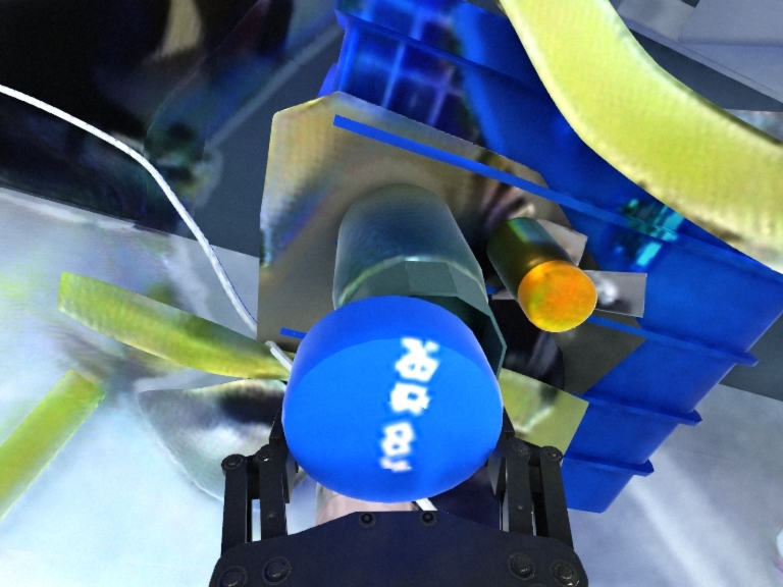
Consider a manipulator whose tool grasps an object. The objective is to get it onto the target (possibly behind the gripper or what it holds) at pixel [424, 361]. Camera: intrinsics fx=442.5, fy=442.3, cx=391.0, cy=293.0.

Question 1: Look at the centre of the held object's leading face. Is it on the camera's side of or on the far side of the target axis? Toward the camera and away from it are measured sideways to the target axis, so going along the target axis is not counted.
Camera's side
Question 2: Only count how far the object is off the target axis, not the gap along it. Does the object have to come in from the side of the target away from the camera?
No
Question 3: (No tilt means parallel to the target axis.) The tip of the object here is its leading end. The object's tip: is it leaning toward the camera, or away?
away
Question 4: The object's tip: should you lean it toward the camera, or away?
toward
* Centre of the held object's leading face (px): (389, 380)
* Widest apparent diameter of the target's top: 164 px
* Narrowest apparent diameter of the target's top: 127 px
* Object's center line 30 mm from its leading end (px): (393, 438)
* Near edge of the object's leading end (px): (374, 294)
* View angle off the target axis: 40°
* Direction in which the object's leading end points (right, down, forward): [-0.04, -0.44, 0.90]
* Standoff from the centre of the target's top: 10.1 mm
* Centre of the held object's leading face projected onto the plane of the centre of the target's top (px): (387, 363)
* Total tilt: 5°
